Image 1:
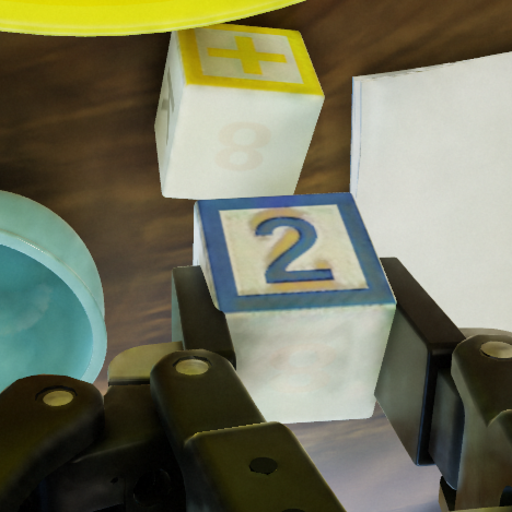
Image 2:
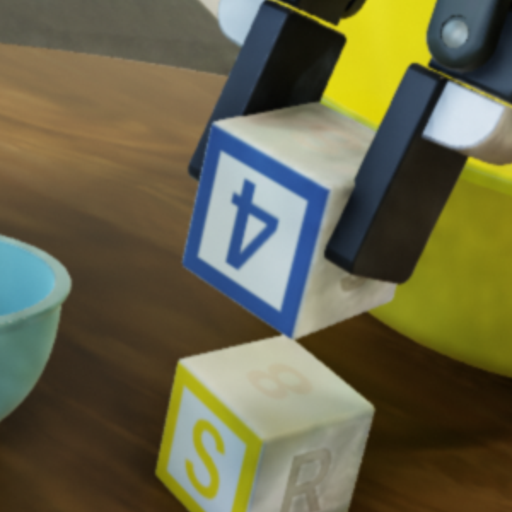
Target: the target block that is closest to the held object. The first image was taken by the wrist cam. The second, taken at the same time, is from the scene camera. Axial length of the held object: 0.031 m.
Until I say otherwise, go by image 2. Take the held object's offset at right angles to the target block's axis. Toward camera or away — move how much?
6.7 mm away from the camera.
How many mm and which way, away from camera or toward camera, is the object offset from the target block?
6.7 mm toward the camera.
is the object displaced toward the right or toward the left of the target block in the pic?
toward the left
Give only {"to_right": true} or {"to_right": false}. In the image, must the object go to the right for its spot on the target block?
{"to_right": true}
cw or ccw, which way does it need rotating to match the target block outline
cw
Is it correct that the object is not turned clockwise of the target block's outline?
Yes
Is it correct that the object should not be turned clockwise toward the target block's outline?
No
